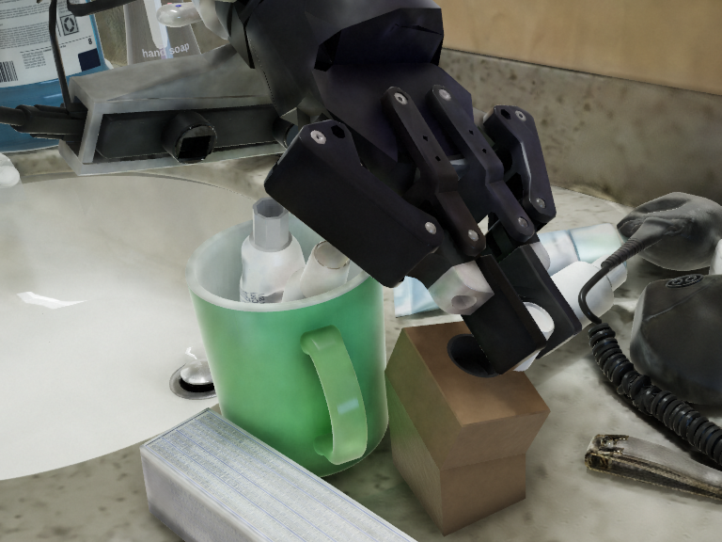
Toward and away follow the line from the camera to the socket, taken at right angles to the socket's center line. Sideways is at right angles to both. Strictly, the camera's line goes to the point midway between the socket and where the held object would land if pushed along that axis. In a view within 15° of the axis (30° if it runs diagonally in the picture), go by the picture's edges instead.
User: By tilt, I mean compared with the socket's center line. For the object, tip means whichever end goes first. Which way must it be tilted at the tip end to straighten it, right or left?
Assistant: right
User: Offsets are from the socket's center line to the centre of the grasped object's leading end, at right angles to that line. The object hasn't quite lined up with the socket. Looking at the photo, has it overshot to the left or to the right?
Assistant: It has overshot to the right.
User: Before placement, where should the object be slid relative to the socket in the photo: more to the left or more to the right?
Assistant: It should be slid more to the left.
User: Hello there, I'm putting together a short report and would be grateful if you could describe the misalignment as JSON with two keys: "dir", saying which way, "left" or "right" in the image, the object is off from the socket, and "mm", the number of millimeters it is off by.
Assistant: {"dir": "right", "mm": 9.7}
